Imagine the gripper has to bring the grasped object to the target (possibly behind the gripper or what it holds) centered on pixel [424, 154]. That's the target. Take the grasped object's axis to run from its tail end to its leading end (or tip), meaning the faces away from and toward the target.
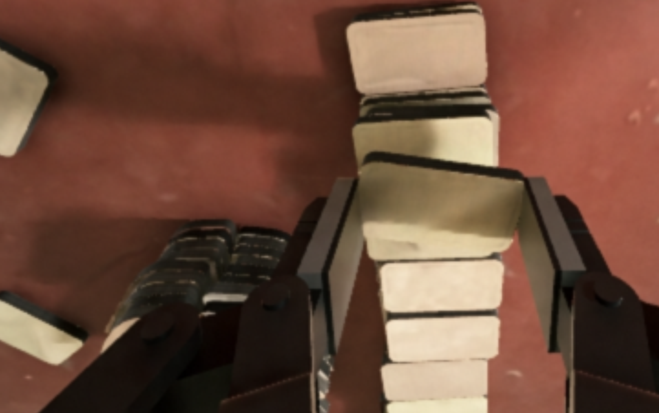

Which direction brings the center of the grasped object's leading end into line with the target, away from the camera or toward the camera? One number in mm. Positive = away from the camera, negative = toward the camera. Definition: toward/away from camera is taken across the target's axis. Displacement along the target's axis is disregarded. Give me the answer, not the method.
2

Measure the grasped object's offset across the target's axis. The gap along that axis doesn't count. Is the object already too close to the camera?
Yes

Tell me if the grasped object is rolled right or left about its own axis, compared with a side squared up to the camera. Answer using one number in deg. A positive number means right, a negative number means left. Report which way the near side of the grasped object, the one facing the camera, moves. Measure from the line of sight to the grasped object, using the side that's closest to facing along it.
9.9

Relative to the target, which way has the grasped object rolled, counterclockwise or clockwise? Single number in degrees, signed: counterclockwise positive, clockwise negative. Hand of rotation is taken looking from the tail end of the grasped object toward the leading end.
-13.0

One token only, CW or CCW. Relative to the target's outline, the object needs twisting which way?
CCW

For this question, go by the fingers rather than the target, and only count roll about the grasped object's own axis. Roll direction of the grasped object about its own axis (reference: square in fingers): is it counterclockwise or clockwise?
Clockwise

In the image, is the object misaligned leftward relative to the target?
No

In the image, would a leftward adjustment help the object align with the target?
Yes

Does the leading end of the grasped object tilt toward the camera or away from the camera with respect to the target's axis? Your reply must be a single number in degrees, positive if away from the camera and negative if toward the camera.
-0.3

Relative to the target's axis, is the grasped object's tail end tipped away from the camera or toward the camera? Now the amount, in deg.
Away, 0.3°
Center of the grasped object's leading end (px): (439, 197)
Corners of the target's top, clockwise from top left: (349, 123), (493, 115), (493, 183), (361, 190)
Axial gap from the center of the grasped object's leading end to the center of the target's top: 22 mm
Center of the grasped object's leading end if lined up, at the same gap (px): (423, 201)
